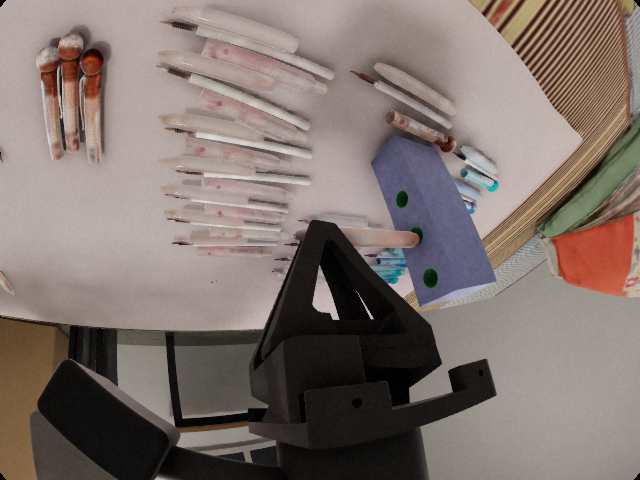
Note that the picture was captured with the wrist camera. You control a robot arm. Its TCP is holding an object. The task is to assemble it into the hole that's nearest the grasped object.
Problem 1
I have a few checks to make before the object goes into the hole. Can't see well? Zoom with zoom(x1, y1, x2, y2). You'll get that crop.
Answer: zoom(340, 200, 440, 300)
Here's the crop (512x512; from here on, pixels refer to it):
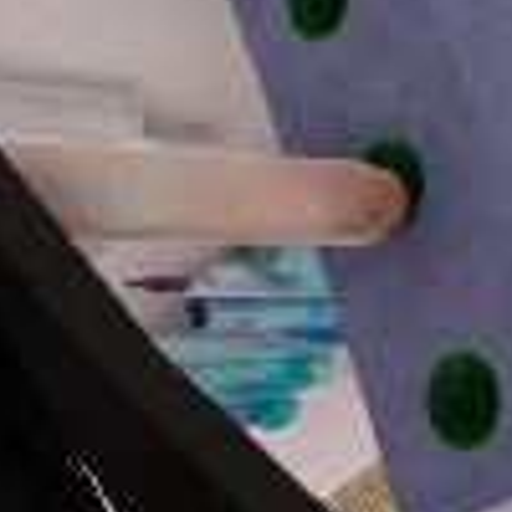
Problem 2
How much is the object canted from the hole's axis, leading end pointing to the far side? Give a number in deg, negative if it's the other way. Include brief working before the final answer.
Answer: If it were straight, the object would be seen about 43° from end-on
It's seen about 45° from end-on
Its back end leans 45 - 43 = 2° to the far side, so its leading end points to the near side
=> -2
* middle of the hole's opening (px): (389, 186)
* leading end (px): (383, 204)
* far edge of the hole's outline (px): (356, 185)
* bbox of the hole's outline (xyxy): [357, 140, 423, 232]
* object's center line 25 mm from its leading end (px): (240, 198)
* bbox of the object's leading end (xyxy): [360, 170, 407, 238]
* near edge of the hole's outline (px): (423, 187)
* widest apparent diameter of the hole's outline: 92 px
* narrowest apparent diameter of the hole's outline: 66 px
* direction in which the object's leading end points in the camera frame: [0.90, 0.03, 0.43]
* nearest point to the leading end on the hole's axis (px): (375, 185)
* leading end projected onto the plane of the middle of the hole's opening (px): (396, 204)
